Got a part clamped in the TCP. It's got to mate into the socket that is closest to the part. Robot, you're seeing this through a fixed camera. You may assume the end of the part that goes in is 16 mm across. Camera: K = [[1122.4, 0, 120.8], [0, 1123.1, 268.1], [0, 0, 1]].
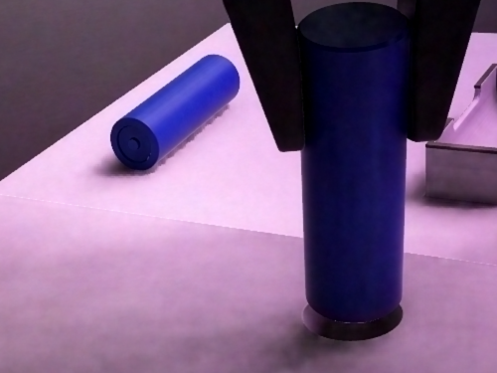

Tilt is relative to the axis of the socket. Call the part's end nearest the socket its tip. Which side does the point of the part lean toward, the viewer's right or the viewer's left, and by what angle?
The viewer's left, 2°
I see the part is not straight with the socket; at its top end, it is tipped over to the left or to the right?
It is tipped to the right.
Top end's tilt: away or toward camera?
toward
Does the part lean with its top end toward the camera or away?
toward
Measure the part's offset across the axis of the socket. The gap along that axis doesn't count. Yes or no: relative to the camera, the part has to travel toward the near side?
No
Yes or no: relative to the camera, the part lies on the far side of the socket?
No
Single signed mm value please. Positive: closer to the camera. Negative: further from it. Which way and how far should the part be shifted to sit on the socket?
-2.3
